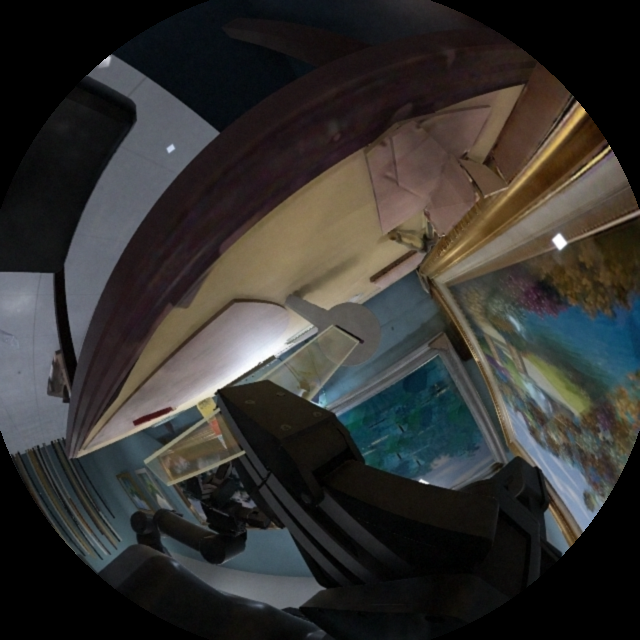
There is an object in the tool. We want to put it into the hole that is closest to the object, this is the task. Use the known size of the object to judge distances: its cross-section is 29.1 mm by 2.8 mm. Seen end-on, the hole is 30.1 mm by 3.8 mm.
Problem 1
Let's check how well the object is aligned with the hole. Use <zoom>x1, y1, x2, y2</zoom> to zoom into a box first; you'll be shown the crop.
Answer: <zoom>280, 260, 400, 380</zoom>
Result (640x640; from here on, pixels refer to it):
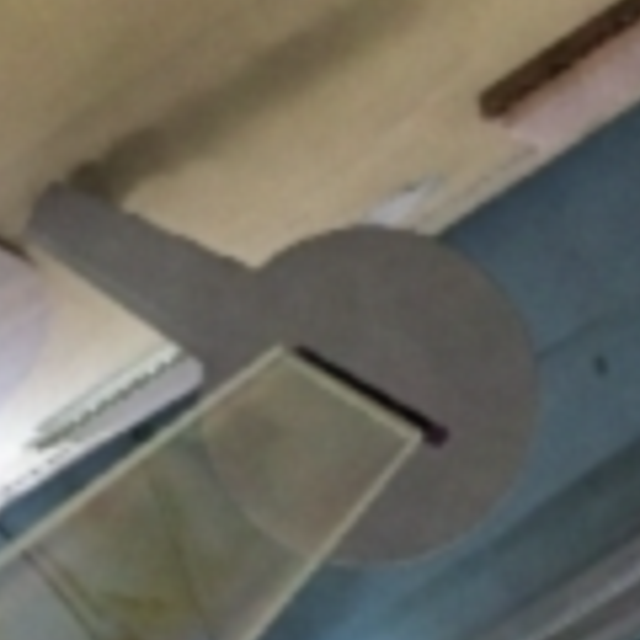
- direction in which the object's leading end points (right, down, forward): [0.37, -0.21, 0.91]
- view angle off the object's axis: 22.1 degrees
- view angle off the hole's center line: 2.2 degrees

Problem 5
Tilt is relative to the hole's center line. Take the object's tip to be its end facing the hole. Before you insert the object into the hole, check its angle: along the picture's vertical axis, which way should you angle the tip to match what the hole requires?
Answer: Down

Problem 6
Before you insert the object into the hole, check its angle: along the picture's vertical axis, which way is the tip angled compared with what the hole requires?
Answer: Up

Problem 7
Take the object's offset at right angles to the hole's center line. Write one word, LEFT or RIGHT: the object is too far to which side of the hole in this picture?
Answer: LEFT

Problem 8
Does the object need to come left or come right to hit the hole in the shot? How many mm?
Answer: Right, 2.2 mm
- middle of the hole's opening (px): [369, 397]
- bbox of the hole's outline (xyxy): [298, 351, 439, 442]
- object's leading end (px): [351, 392]

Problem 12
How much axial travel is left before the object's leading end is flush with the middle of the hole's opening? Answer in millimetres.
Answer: Can't tell exactly when looking along the axis: about 11 to 37 mm. A look from the side would help.

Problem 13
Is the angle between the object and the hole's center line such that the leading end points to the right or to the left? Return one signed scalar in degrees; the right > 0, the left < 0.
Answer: 13.3

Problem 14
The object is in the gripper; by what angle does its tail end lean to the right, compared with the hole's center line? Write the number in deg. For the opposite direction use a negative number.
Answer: -13.3
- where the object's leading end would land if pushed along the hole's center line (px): [358, 388]
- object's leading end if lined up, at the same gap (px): [364, 402]
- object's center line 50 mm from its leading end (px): [251, 491]
